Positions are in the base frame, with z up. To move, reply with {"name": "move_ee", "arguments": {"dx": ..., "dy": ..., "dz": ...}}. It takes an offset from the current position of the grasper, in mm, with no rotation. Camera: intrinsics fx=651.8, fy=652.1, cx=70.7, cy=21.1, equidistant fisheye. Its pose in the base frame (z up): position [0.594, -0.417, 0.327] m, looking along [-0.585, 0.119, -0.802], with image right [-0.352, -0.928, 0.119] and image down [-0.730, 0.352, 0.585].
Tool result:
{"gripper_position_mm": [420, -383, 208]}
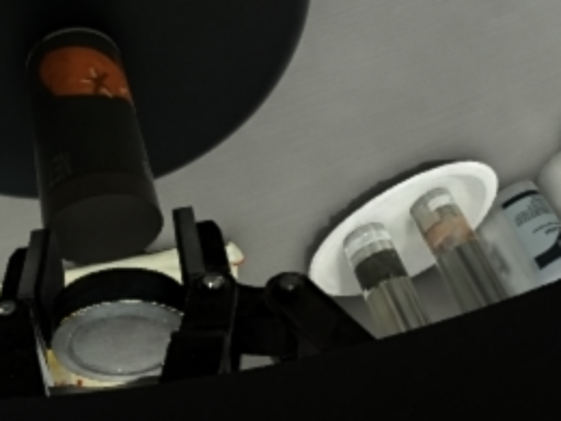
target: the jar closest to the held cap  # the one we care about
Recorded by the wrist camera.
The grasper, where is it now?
[420, -383, 208]

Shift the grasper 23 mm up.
{"name": "move_ee", "arguments": {"dx": 0, "dy": 0, "dz": 23}}
